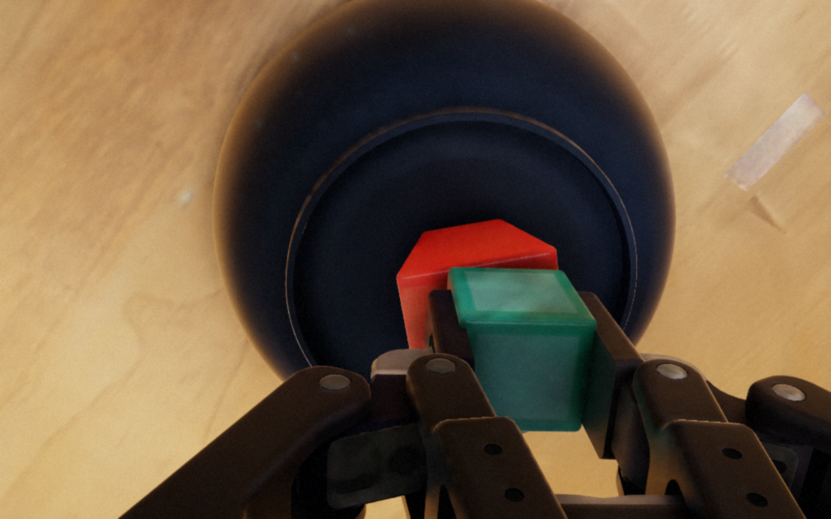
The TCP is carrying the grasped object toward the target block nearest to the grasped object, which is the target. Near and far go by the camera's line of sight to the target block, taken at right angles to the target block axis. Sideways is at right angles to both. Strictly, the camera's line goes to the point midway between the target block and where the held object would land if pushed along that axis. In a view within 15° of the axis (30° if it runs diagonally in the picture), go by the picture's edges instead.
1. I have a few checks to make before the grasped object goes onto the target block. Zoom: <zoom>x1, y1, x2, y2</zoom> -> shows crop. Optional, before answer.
<zoom>370, 110, 750, 490</zoom>
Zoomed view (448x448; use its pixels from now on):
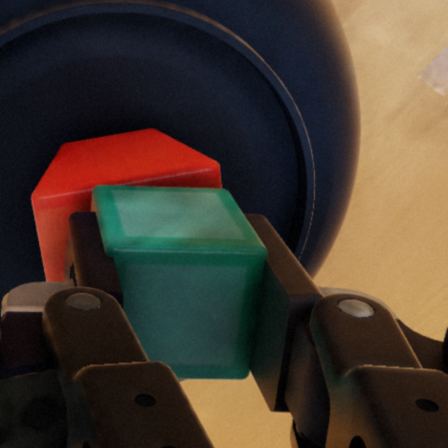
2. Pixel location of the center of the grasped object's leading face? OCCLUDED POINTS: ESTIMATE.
x=155, y=245
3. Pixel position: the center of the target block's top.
x=136, y=260
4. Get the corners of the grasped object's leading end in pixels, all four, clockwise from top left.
x=91, y=182, x=229, y=186, x=214, y=303, x=83, y=301
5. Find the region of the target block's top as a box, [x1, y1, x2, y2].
[30, 162, 235, 351]
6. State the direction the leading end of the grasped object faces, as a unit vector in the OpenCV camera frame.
[-0.05, -0.35, 0.93]
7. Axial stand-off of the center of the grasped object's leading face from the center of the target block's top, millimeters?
2.1 mm
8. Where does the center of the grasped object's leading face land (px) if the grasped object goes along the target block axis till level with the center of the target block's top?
x=153, y=241
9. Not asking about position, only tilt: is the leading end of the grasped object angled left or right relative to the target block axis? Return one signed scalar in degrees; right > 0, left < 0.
1
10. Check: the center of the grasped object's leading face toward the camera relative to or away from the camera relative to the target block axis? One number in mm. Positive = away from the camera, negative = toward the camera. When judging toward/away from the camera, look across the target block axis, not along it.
-3.1
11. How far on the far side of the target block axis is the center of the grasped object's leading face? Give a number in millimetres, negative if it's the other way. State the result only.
-3.1
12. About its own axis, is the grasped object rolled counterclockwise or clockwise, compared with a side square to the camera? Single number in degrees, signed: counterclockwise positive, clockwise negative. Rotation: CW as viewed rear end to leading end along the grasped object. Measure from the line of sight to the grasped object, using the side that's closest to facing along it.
-24
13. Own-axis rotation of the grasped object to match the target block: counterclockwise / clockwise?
counterclockwise
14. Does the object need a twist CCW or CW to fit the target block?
It needs a 12° twist CCW.
